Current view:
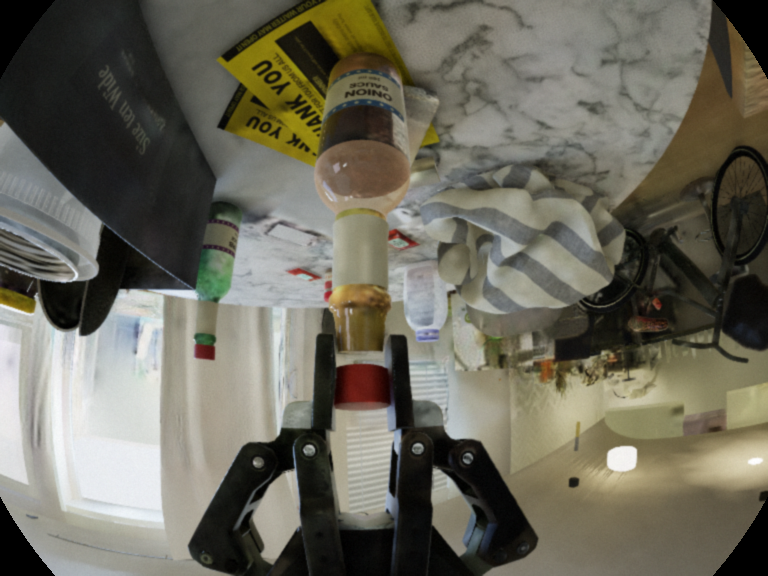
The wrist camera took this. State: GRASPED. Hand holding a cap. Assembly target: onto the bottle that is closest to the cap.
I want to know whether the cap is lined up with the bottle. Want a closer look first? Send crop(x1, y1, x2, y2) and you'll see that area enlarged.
crop(310, 330, 410, 430)
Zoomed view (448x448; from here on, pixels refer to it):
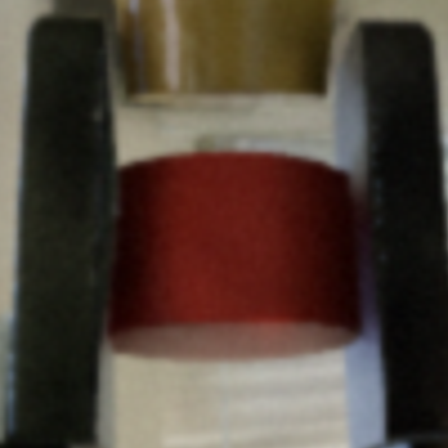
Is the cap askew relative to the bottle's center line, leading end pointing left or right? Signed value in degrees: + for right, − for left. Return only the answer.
0
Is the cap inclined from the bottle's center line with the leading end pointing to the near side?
No
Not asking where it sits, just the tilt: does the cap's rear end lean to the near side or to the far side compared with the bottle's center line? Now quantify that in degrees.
Near side, 15 deg
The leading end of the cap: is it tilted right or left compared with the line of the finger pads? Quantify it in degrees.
Left, 1 deg
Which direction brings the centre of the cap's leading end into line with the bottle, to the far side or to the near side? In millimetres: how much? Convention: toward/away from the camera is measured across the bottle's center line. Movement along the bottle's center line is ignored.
Hard to tell from this view: somewhere between 15 mm to the near side and 7 mm to the far side. I'd look again from closer, or from another side.
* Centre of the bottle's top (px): (226, 100)
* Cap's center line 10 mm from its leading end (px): (226, 294)
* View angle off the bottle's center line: 86 deg
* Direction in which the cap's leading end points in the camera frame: [-0.05, -0.85, 0.52]
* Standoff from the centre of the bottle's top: 8 mm
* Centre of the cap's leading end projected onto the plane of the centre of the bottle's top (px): (223, 101)
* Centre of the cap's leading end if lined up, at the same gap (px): (227, 187)
